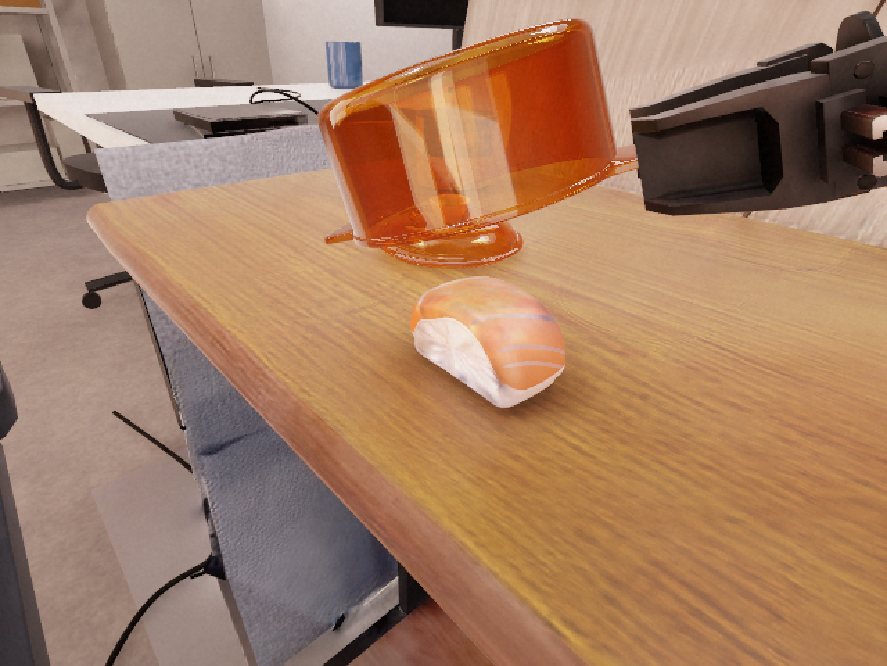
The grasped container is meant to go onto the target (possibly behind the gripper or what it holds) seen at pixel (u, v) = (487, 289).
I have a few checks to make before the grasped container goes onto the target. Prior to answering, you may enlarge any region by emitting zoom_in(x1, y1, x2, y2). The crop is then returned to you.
zoom_in(230, 0, 720, 490)
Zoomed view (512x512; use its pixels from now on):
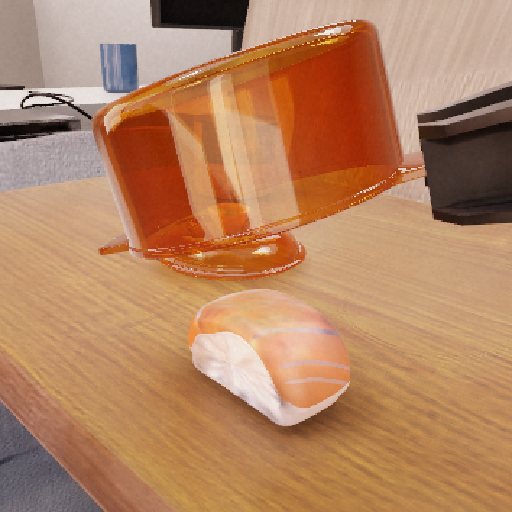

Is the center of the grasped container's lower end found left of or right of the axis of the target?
left

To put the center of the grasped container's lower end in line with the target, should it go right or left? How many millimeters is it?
right, 3 mm

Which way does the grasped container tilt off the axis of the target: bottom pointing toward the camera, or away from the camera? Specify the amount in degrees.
toward, 5.0°

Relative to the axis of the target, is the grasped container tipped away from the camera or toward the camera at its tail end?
away

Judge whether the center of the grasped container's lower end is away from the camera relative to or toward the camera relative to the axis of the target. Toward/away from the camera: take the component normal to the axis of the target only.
away

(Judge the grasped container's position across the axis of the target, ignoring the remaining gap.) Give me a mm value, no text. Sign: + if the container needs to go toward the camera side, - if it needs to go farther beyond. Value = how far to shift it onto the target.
5

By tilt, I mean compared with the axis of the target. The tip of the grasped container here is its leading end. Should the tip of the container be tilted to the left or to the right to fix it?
The tip should be tilted to the left.

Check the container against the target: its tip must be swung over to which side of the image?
Left
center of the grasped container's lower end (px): (263, 207)
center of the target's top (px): (268, 302)
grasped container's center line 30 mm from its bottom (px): (235, 103)
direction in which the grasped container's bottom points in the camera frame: [0.29, 0.88, 0.37]
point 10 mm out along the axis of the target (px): (270, 273)
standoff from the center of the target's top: 29 mm
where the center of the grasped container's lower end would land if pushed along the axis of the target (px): (258, 295)
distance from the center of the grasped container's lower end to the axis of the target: 6 mm
